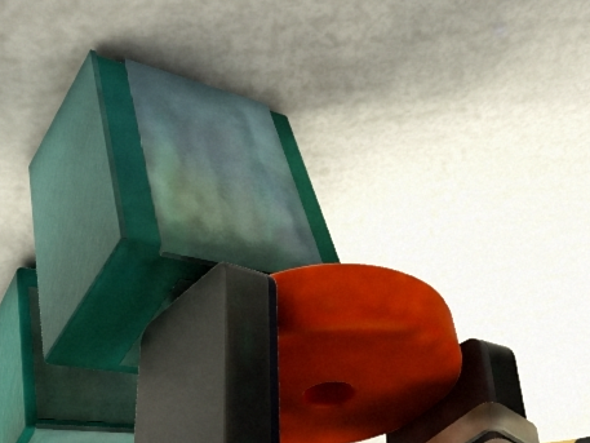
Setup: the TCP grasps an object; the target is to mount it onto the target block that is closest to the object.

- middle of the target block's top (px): (203, 328)
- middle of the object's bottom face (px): (319, 333)
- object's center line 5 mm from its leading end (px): (324, 366)
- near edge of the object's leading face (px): (305, 260)
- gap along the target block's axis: 5.5 mm
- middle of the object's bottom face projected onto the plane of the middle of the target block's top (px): (309, 302)
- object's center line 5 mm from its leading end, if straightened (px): (329, 363)
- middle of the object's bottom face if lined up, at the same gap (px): (210, 361)
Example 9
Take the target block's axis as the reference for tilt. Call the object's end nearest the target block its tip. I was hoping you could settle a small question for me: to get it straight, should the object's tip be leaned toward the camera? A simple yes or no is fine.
No
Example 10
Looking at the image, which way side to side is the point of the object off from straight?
Right
